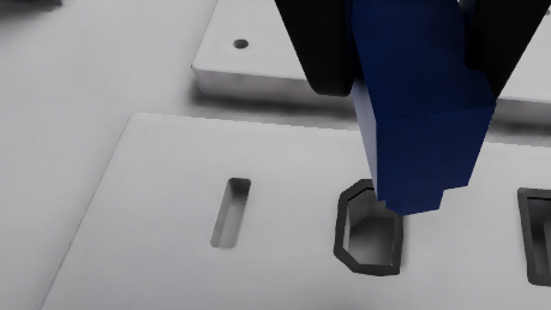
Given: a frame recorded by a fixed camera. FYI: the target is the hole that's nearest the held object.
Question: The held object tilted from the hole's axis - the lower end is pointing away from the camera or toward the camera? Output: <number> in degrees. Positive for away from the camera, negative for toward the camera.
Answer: 8

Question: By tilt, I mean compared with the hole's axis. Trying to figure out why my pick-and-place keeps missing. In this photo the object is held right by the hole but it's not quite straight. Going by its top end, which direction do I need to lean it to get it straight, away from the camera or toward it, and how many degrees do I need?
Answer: Away from the camera, 8°

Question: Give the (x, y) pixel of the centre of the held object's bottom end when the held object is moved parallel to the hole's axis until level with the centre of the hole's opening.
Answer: [396, 234]

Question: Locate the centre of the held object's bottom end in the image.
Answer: [402, 169]

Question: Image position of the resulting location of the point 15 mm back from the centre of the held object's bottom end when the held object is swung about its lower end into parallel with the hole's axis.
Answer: [408, 93]

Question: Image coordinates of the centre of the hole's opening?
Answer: [369, 224]

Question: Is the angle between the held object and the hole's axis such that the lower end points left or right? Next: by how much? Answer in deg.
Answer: 1 degree right

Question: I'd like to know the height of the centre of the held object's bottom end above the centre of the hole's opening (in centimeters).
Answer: 1.99

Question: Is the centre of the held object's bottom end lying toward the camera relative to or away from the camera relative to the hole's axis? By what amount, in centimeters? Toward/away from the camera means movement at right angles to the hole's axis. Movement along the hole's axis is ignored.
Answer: 0.22 cm toward

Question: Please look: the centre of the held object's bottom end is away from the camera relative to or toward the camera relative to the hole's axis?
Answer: toward

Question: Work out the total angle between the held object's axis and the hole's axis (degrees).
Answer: 8
